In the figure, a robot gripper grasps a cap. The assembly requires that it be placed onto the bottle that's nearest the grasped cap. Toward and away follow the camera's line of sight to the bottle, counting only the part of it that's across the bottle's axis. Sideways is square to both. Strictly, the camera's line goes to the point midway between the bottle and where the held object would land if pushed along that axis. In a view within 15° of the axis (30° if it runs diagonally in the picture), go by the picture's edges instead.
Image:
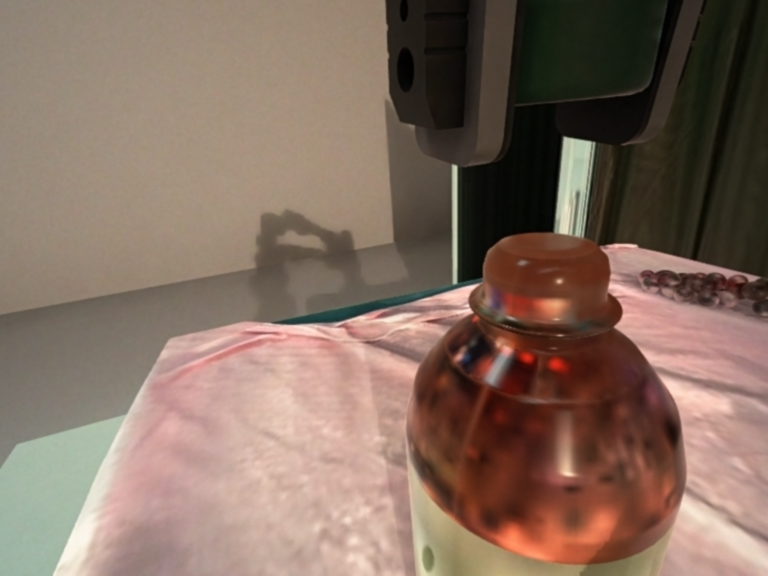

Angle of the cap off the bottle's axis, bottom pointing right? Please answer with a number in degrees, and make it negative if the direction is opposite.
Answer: -1

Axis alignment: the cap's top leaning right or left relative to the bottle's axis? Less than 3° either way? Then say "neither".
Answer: neither

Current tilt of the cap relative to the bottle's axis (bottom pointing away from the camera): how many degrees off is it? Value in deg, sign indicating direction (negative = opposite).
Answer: +3

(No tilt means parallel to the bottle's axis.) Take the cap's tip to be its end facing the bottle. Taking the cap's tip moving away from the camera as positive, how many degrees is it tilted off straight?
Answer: 3°

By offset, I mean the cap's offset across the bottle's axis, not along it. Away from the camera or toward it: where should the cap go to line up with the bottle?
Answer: Away from it

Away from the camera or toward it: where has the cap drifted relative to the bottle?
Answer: Toward it
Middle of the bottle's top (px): (546, 240)
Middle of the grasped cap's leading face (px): (549, 102)
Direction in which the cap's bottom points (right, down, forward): [0.08, 0.90, 0.44]
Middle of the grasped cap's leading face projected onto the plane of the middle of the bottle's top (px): (538, 242)
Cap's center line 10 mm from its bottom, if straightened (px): (554, 40)
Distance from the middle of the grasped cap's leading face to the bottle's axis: 2.3 mm
